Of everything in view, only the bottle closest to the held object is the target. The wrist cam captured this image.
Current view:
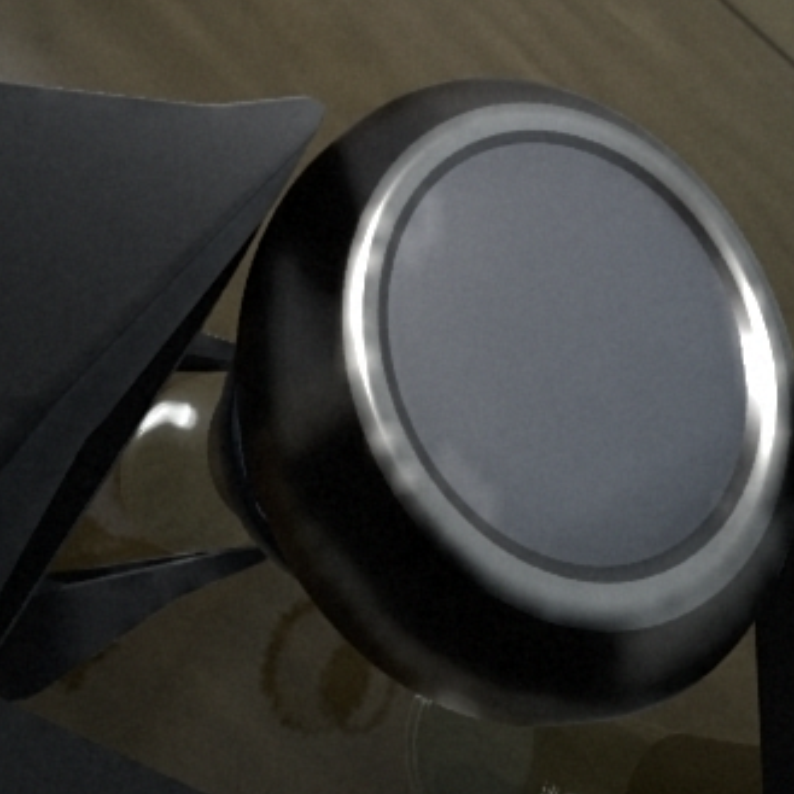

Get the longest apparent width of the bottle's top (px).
344

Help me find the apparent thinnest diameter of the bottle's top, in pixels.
292

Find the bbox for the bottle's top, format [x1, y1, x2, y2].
[230, 254, 524, 597]

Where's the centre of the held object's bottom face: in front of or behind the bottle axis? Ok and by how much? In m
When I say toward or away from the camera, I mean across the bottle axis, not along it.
0.0122 m in front

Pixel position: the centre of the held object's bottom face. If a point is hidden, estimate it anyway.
(524, 353)

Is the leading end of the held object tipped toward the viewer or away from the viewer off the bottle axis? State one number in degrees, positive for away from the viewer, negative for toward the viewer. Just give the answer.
1

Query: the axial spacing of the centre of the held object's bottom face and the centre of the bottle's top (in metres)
0.0733

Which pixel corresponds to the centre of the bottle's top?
(388, 410)

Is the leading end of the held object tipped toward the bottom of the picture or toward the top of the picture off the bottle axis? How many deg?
4° down

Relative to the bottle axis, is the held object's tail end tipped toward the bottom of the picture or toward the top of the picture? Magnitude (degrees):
4° up

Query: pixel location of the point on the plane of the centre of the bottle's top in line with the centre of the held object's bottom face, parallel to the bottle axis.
(325, 416)
